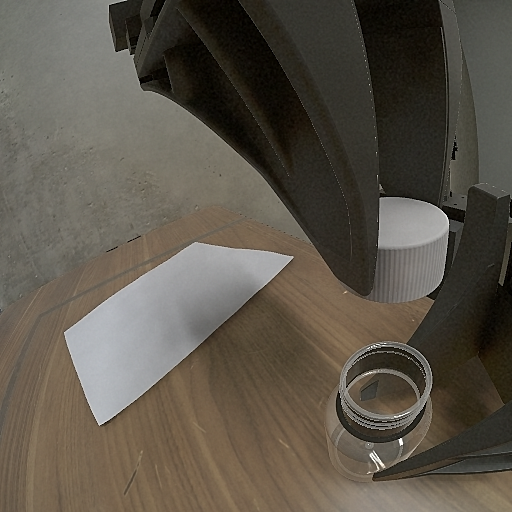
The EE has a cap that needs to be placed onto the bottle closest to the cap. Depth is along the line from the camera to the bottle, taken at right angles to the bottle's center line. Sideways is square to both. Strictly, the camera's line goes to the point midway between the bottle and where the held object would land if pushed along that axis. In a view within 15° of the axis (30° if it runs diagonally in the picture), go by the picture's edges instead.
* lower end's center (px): (392, 267)
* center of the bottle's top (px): (387, 376)
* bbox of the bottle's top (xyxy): [339, 340, 433, 419]
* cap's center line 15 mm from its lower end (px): (392, 225)
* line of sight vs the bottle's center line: 33°
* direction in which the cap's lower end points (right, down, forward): [0.25, 0.86, 0.45]
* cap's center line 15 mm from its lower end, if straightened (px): (392, 225)
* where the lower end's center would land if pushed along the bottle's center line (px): (387, 329)
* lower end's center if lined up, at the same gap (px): (397, 314)
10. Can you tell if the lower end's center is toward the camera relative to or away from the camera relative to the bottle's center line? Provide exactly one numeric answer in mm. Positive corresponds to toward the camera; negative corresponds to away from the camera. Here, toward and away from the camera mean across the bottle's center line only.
-22.2
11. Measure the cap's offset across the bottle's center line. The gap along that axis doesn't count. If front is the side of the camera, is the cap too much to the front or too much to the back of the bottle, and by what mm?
Too much to the back, 22.2 mm.
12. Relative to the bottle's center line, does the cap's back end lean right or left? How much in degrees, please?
0°
